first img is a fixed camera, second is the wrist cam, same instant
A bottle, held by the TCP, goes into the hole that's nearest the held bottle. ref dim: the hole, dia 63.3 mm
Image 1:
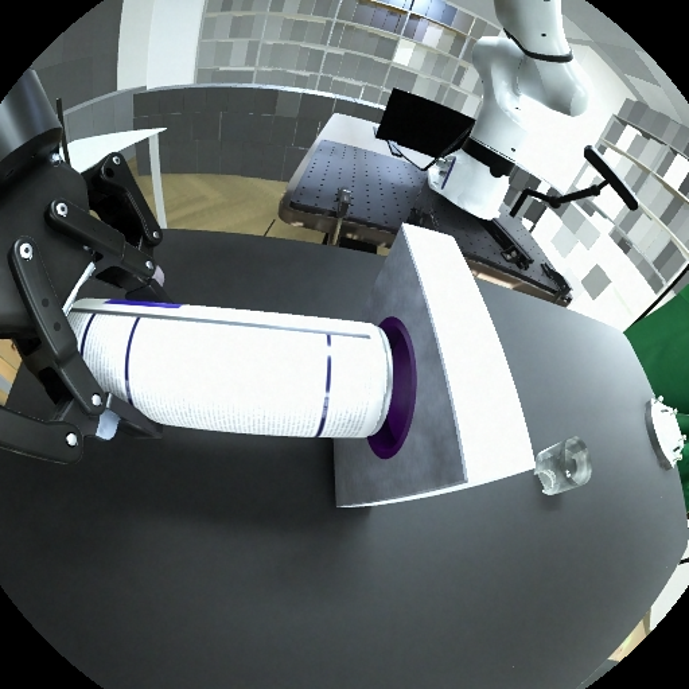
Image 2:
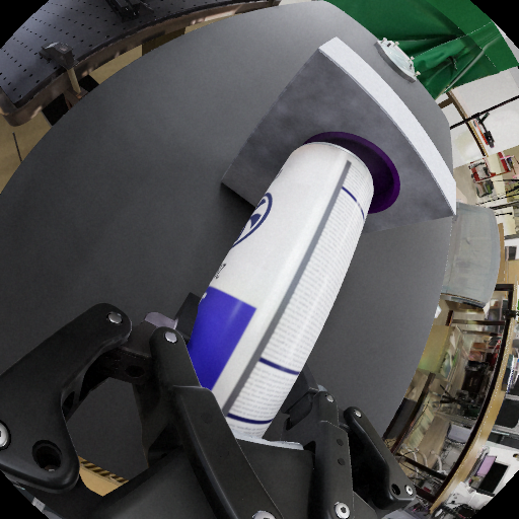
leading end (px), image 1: (370, 380)
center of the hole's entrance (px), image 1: (383, 387)
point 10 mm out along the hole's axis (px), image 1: (364, 386)
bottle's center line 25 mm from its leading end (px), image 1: (324, 377)
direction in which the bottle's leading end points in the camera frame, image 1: [0.96, 0.09, 0.25]
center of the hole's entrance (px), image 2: (346, 177)
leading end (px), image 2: (330, 177)
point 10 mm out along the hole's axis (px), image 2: (342, 188)
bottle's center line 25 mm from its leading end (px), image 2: (317, 204)
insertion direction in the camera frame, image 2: [0.48, -0.83, 0.27]
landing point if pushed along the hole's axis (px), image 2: (332, 174)
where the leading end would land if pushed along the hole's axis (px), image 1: (376, 381)

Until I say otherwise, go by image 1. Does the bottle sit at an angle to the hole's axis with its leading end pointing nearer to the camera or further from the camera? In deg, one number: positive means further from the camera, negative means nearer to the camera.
1

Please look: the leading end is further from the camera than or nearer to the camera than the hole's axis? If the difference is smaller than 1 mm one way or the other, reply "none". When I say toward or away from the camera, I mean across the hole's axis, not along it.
further

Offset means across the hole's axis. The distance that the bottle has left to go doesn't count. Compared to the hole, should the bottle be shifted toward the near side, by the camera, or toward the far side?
Toward the near side, 9.8 mm.
